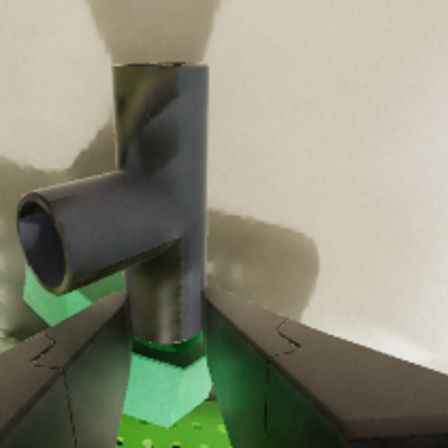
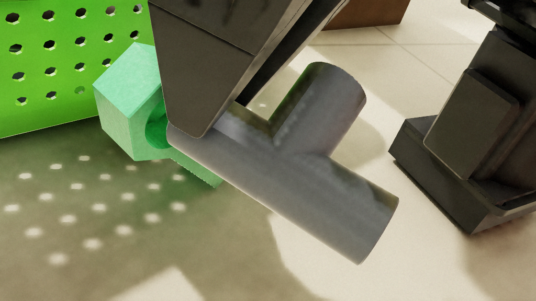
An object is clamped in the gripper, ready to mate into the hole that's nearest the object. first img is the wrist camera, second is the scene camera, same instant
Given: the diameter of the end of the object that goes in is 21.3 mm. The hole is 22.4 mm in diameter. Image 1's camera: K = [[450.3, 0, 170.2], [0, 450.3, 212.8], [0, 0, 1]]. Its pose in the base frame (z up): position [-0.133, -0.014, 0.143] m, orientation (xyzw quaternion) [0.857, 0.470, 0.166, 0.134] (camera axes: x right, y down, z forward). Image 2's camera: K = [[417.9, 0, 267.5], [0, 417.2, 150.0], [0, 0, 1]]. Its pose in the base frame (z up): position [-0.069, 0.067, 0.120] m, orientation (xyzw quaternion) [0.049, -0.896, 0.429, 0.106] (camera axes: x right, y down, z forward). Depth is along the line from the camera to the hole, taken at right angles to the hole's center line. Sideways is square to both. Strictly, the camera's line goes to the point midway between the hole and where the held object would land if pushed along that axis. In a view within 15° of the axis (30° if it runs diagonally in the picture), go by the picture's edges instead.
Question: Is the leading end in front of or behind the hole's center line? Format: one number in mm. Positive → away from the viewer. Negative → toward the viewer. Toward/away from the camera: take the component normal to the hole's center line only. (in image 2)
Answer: -2.8
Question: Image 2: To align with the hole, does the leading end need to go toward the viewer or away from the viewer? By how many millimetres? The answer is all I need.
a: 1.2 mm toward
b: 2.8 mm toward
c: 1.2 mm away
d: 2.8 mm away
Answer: d
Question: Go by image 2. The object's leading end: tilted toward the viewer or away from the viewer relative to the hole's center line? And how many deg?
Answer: toward, 11 degrees
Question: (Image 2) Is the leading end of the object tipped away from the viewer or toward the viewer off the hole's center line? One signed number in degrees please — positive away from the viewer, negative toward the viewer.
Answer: -11
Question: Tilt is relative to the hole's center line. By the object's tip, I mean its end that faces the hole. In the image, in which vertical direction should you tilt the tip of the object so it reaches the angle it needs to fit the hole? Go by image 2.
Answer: Up
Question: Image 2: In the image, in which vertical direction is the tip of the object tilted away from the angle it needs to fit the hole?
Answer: Down
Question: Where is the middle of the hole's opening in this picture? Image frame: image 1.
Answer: [162, 324]
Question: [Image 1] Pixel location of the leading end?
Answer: [165, 320]
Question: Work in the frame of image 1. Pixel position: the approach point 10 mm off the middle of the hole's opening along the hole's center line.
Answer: [170, 294]
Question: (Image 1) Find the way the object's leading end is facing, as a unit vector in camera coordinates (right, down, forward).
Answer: [0.02, 0.94, 0.35]
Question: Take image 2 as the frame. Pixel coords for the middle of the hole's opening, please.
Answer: [175, 119]
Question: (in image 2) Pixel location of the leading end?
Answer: [188, 114]
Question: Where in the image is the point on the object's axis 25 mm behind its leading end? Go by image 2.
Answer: [256, 156]
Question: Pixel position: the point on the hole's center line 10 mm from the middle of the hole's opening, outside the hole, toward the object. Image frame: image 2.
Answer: [195, 136]
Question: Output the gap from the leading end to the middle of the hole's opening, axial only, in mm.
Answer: 4.7 mm
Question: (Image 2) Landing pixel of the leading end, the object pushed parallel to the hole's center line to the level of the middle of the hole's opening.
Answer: [179, 106]
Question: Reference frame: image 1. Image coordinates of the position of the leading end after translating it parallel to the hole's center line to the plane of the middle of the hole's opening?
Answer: [162, 334]
